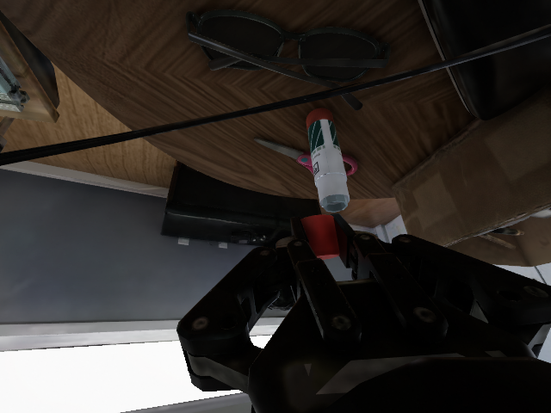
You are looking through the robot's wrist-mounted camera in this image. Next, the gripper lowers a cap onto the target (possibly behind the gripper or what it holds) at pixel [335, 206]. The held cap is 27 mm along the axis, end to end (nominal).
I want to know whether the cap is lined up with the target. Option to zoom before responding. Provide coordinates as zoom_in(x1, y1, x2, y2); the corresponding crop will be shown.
zoom_in(250, 160, 360, 270)
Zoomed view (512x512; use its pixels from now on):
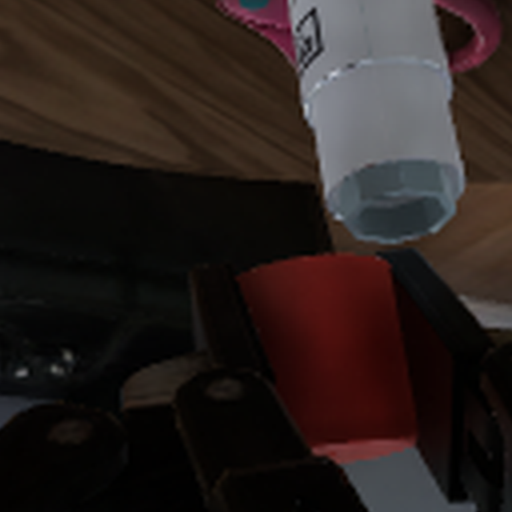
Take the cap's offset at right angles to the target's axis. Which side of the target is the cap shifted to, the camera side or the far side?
The camera side, 13.6 mm.
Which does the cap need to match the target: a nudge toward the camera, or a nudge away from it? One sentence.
It needs a nudge away from the camera.
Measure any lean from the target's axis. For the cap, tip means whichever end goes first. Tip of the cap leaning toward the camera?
Yes
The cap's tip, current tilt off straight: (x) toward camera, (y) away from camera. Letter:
x
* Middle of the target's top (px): (399, 217)
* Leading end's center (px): (305, 281)
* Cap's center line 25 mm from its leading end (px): (331, 444)
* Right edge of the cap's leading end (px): (392, 267)
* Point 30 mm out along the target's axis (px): (430, 385)
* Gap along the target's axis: 15.8 mm
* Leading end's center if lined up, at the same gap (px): (415, 302)
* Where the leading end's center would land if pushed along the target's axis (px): (294, 193)
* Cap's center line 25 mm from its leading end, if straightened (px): (326, 438)
